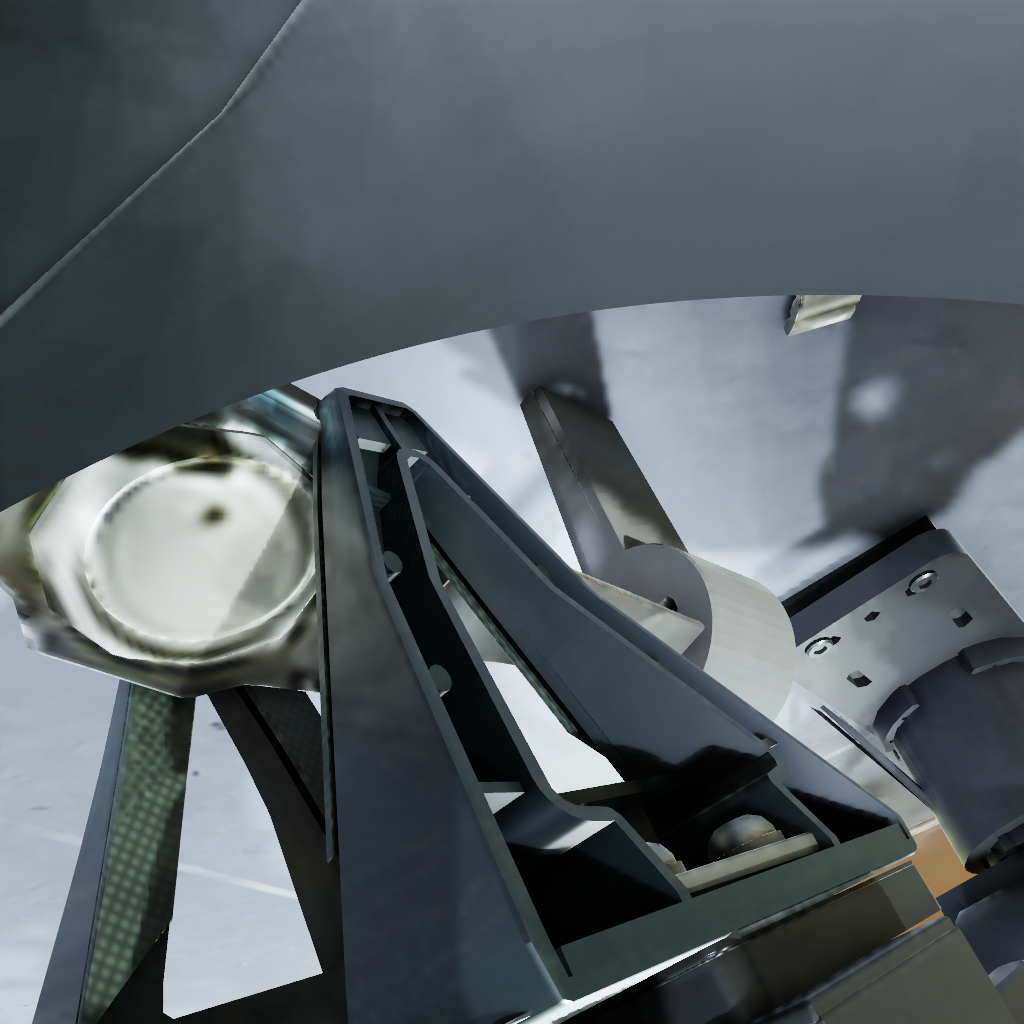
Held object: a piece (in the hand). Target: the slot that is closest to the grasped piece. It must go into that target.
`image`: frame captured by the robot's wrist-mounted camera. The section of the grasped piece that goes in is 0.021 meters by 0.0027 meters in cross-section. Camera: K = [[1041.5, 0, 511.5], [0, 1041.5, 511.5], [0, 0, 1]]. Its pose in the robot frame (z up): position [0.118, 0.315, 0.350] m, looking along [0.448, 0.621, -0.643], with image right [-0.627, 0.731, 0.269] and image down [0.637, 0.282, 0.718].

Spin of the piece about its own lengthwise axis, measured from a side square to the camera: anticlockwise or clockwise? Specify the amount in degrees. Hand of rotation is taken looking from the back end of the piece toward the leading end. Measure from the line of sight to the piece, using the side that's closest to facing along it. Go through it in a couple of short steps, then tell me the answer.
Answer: Across its leading end, its midline runs from (636, 702) to (703, 623)
Square to the camera, that would run from (653, 716) to (685, 611)
So it's rolled about 29° clockwise
Answer: clockwise, 29°
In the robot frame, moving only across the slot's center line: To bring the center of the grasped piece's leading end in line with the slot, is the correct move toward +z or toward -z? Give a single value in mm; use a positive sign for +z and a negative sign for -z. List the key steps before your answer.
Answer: Move toward the bottom of the picture ≈ -3.2 mm, along [0.75, 0.00, 0.66]
Move away from the viewer ≈ 11.2 mm, along [0.66, 0.00, -0.75]
z: -3.2 × 0.66 + 11.2 × -0.75 = -10.5 mm
Answer: -10.5
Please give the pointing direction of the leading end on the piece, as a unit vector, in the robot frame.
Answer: [0.01, 1.00, 0.01]
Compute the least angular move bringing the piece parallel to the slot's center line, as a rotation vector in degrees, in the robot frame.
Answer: [-1, 0, 1]
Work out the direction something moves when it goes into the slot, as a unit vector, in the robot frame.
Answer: [0.00, 1.00, 0.00]
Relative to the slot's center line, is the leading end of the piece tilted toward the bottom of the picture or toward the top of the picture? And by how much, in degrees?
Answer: down, 1°
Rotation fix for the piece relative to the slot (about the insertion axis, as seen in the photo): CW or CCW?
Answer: CW
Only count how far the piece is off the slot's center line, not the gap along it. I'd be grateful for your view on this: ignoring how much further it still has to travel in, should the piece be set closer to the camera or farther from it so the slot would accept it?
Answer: farther
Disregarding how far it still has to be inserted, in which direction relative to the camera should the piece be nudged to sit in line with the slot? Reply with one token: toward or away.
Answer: away
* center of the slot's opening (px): (635, 635)
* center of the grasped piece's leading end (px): (669, 663)
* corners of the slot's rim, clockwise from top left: (593, 660), (670, 593), (678, 609), (600, 677)
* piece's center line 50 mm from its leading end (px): (469, 598)
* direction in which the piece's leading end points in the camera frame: [0.73, 0.30, 0.62]
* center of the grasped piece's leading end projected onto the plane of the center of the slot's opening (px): (672, 664)
